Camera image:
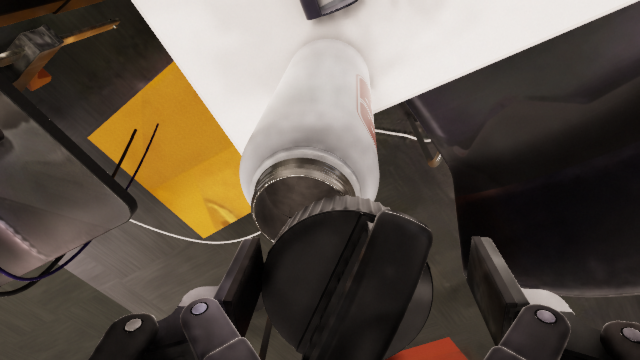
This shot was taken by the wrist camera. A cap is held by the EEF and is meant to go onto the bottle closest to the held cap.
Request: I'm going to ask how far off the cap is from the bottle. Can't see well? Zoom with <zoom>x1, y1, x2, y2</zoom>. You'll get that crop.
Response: <zoom>180, 60, 480, 360</zoom>
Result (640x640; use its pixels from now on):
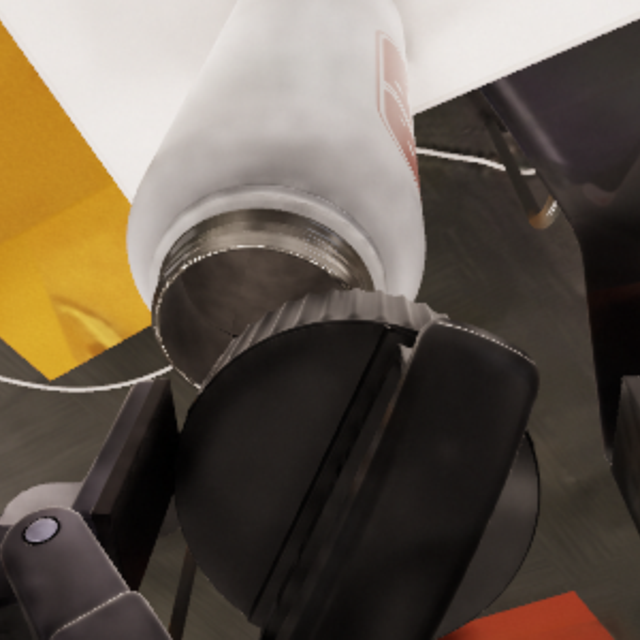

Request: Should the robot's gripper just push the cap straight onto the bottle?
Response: No. Tilt the cap's rear end 3° right and 22° away from the camera, pivoting on its leading end. Move the cap 2.50 cm left and 0.64 cm away from the camera. Then push it straight on.

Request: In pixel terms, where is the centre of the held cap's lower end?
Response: (354, 439)

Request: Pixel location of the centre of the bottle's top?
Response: (260, 335)

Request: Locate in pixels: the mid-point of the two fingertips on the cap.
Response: (387, 382)

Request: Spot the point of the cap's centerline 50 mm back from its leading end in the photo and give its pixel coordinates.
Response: (347, 589)

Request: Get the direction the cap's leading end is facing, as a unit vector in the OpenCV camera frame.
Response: [0.10, -0.21, 0.97]

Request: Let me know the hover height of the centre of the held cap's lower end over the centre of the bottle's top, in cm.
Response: 3.81 cm

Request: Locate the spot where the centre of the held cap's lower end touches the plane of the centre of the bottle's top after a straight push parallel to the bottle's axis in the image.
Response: (357, 326)
